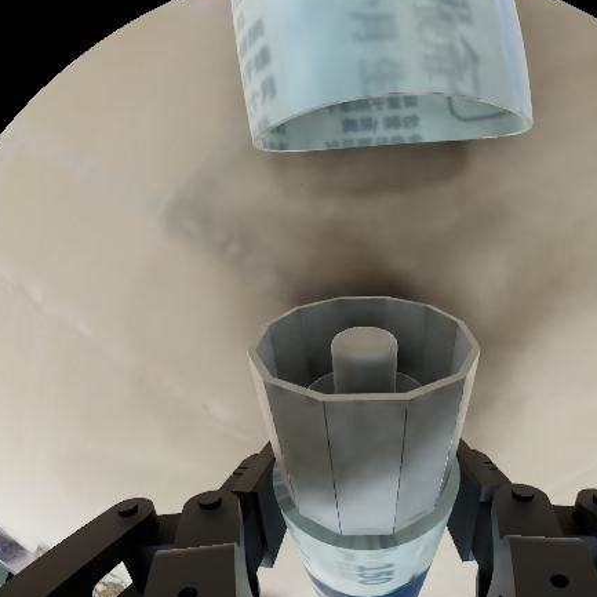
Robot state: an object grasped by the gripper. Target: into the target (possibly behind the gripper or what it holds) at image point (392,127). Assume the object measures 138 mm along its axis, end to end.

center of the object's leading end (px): (363, 332)
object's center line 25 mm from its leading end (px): (365, 434)
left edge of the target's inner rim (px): (266, 148)
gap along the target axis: 36 mm
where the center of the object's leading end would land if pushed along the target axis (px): (333, 123)
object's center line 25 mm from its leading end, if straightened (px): (377, 434)
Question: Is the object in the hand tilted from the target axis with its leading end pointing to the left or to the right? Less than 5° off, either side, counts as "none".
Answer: right
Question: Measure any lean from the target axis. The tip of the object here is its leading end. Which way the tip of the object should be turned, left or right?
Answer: It should be turned to the left.
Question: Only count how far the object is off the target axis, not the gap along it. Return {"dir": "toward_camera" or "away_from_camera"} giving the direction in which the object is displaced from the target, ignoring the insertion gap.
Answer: {"dir": "toward_camera"}
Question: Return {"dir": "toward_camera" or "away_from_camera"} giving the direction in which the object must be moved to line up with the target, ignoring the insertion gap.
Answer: {"dir": "away_from_camera"}
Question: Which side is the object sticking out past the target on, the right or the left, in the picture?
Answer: left
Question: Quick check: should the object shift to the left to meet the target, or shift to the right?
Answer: It should shift to the right.
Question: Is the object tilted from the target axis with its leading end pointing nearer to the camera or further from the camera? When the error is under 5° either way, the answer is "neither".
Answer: neither
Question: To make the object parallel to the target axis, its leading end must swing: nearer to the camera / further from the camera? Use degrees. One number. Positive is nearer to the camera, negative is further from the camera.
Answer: 0
